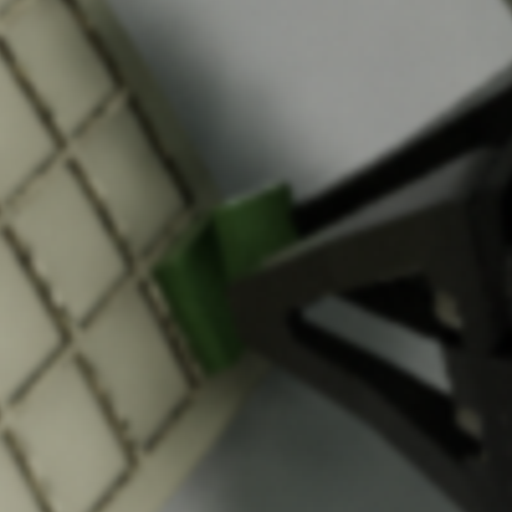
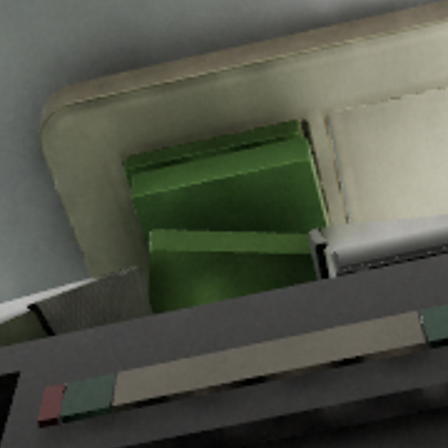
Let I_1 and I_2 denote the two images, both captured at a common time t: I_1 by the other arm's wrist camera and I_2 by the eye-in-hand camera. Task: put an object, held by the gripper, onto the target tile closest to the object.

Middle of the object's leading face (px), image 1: (256, 257)
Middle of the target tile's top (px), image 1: (228, 284)
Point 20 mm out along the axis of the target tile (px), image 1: (295, 260)
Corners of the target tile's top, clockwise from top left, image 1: (223, 202), (279, 307), (232, 369), (174, 261)
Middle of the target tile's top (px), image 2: (240, 247)
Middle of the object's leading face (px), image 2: (239, 310)
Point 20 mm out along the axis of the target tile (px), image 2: (246, 344)
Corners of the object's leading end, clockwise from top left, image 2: (150, 228), (338, 233), (323, 386), (147, 382)
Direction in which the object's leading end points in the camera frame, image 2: [-0.01, -0.54, 0.84]
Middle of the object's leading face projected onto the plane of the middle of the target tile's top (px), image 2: (237, 264)
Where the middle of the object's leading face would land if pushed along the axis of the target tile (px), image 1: (224, 269)
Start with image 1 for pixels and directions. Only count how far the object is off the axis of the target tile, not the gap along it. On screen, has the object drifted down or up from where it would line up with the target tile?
Up
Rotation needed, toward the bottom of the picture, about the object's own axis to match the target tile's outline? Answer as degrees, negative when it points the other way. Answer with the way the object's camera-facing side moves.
16.5
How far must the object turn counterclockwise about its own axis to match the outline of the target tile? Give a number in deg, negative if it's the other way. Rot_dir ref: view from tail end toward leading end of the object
16.5
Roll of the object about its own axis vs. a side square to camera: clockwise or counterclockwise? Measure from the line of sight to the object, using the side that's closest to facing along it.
Counterclockwise
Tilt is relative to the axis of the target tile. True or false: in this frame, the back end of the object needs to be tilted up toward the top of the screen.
True
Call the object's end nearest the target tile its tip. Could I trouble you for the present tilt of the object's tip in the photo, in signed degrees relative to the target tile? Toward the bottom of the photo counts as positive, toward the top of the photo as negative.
-9.1°
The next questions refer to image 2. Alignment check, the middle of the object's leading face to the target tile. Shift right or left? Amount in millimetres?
0.6 mm right
